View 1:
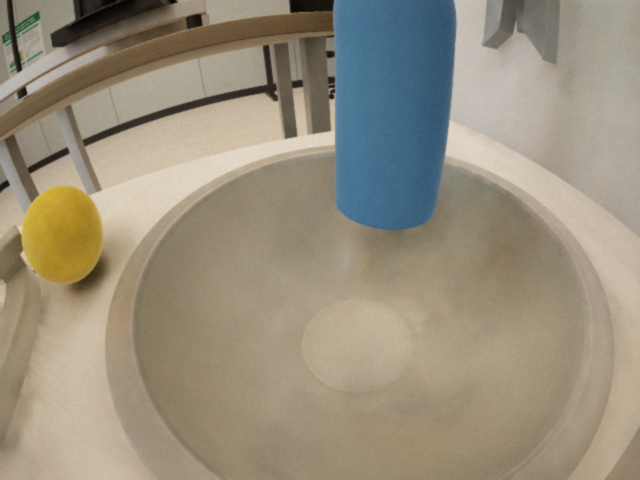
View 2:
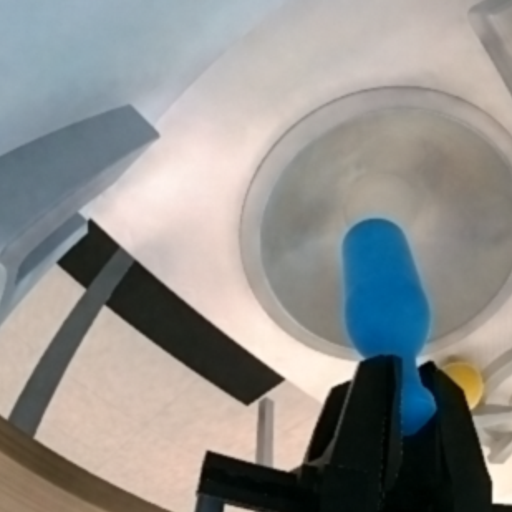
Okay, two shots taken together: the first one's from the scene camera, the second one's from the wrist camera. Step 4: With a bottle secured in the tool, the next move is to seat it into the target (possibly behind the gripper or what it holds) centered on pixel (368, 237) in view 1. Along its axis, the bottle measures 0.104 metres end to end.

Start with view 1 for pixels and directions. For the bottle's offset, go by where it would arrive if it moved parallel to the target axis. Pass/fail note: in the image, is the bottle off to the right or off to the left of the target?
Off to the right

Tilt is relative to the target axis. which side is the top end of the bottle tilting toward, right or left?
right

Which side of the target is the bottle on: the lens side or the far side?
the far side

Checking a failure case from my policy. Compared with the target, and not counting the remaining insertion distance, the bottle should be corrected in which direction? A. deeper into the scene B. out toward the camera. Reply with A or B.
B

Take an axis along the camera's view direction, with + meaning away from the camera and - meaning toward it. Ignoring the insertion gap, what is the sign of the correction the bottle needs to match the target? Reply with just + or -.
-

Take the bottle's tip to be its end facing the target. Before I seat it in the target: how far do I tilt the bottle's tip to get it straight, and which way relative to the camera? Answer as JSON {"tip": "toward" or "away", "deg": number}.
{"tip": "away", "deg": 4}
